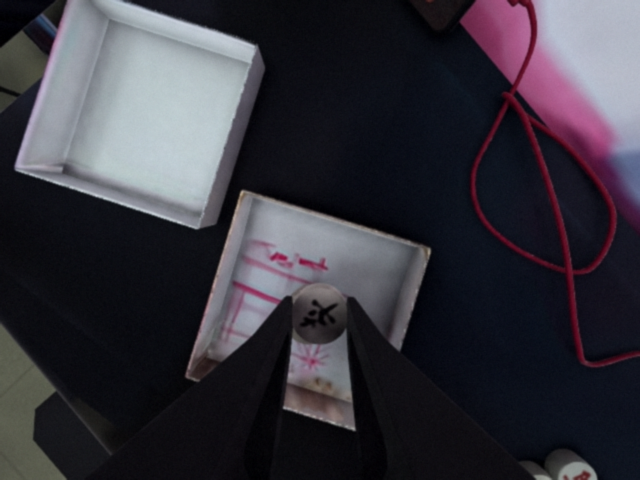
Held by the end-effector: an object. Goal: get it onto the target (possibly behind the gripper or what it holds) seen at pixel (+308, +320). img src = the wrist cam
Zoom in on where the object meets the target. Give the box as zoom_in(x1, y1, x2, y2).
zoom_in(250, 210, 410, 370)
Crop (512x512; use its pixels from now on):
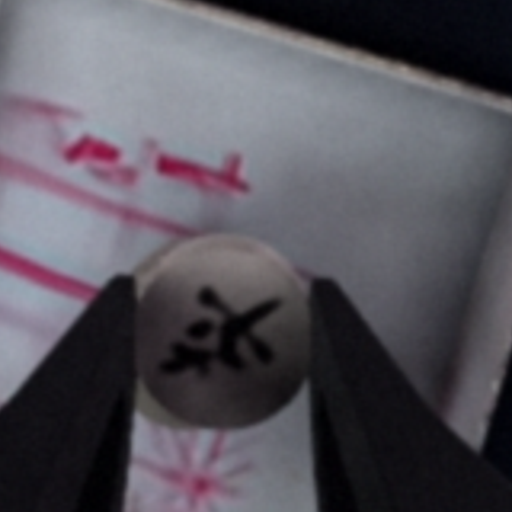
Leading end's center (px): [224, 317]
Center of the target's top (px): [187, 352]
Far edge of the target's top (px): [178, 433]
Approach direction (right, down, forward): [0.01, 0.00, 1.00]
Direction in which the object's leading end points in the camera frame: [0.01, -0.02, 1.00]
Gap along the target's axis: 6 mm
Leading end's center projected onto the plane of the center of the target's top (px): [224, 306]

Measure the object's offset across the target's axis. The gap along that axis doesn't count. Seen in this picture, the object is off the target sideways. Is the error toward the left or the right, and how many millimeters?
Toward the right, 5 mm

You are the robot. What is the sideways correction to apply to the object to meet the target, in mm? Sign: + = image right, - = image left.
-5 mm

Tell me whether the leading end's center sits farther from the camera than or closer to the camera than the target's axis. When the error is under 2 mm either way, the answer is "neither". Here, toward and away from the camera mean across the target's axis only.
Closer

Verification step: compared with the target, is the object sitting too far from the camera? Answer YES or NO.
NO

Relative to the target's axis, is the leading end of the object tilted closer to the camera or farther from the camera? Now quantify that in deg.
Closer, 1°

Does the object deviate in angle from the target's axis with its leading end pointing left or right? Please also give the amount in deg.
0°
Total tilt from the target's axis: 1°
